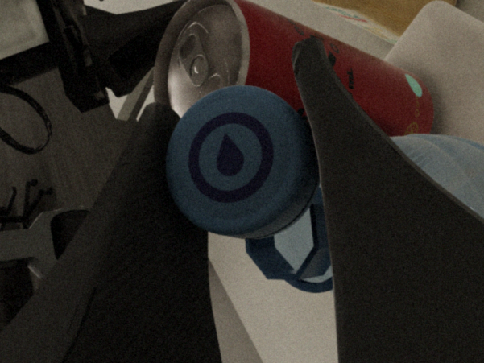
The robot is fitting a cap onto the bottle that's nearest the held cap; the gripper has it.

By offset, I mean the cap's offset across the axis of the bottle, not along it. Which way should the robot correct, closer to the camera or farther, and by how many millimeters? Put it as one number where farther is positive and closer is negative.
+3.4 mm
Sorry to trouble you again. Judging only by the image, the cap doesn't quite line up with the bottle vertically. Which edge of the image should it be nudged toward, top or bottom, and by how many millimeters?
Bottom, 14.4 mm
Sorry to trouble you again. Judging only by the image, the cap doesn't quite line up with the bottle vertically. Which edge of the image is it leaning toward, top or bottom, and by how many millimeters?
Top, 14.4 mm
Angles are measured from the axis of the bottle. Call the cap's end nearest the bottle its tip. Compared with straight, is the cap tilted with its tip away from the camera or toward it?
It's tilted with its tip away from the camera.
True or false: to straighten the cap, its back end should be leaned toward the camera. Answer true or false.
false
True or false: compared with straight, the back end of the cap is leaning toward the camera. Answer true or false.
true
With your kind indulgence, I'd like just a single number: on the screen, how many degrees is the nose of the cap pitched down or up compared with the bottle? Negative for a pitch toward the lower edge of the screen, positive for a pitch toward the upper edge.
-6°
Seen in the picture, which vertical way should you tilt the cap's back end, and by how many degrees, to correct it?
Down, 6°
